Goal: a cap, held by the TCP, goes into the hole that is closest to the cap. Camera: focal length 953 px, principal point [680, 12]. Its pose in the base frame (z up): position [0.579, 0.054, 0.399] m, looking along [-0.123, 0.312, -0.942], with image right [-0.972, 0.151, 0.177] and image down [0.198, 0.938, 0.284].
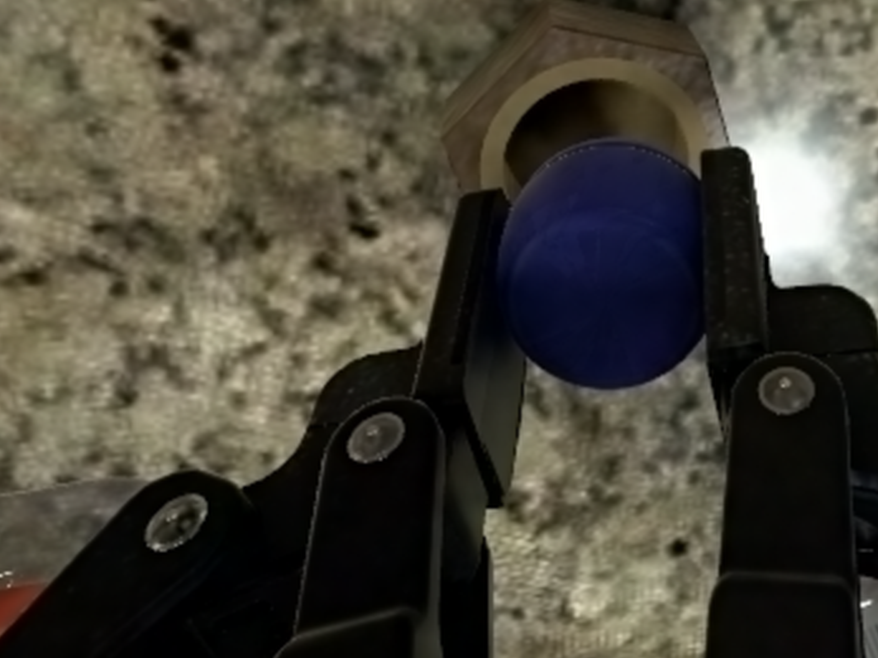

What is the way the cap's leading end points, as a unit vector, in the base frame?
[-0.17, 0.06, -0.98]
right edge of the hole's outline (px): [688, 144]
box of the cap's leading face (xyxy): [518, 133, 716, 313]
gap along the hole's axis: 24 mm
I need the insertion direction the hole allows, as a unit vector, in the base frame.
[0.00, 0.00, -1.00]
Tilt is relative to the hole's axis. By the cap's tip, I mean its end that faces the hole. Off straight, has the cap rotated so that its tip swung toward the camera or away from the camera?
Away from the camera
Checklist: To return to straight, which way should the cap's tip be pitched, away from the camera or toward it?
The tip should be pitched 4° toward the camera.
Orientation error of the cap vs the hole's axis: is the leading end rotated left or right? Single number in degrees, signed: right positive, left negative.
10
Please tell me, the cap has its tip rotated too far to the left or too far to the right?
Too far to the right.
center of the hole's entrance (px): [597, 166]
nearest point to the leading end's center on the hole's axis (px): [612, 235]
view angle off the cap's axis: 28 deg
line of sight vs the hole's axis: 26 deg
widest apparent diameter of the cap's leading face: 199 px
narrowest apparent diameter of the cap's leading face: 179 px
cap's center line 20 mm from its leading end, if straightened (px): [634, 301]
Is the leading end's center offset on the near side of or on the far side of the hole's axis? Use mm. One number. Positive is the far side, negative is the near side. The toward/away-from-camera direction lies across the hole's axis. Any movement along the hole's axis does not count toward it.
-1
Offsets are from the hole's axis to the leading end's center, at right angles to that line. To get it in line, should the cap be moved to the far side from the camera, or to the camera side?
To the far side from the camera, 1 mm.
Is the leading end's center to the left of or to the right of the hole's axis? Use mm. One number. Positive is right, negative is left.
1
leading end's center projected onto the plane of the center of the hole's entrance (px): [601, 158]
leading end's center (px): [617, 226]
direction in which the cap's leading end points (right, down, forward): [0.00, -0.26, 0.97]
